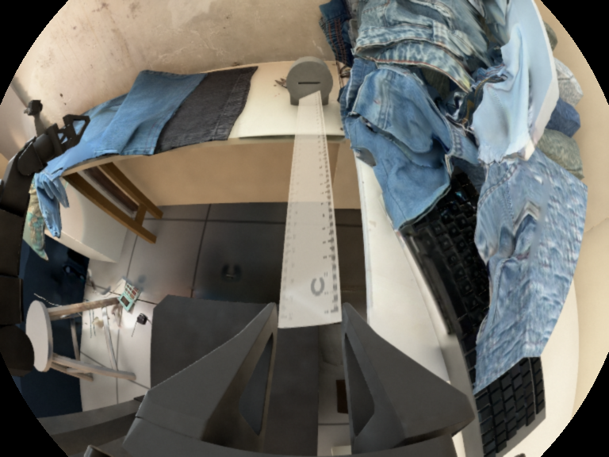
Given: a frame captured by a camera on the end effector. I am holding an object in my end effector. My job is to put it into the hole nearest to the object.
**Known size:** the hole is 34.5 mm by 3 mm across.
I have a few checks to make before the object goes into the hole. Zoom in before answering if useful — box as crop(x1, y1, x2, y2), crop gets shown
crop(270, 50, 370, 150)
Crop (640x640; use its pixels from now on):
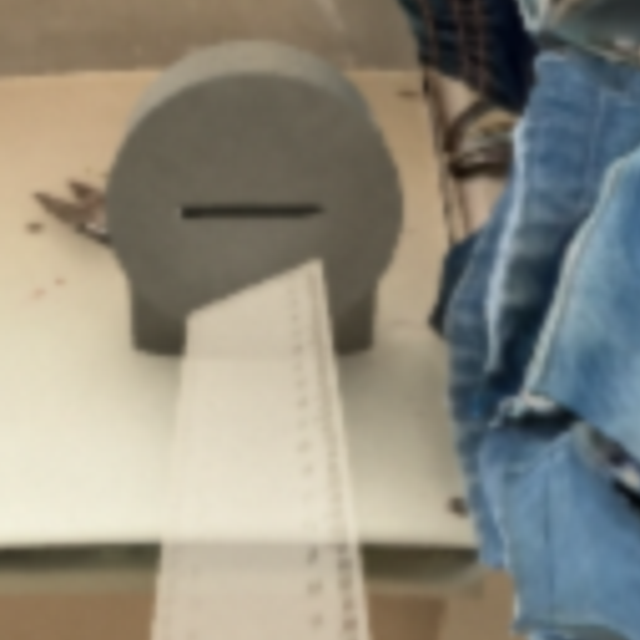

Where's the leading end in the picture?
(255, 289)

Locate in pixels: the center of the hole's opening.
(254, 211)

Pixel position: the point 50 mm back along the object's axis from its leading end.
(255, 361)

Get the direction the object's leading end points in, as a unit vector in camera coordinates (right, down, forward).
[0.02, -0.78, 0.62]

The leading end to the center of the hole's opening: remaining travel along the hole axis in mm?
Unclear at this size: about 0 to 22 mm. A closer look would settle it.

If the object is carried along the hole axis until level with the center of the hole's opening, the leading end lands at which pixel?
(255, 283)

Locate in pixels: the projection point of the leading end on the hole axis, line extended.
(254, 216)

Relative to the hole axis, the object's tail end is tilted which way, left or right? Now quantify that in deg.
0 degrees

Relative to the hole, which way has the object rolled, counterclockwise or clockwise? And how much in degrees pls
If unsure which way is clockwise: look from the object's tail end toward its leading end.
Counterclockwise, 25 degrees

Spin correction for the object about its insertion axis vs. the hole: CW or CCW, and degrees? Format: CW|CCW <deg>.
CW 25

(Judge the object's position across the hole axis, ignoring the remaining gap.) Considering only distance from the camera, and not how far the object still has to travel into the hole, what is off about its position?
It is too far from the camera

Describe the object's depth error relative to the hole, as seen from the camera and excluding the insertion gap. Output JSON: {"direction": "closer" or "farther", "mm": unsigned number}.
{"direction": "farther", "mm": 18.6}
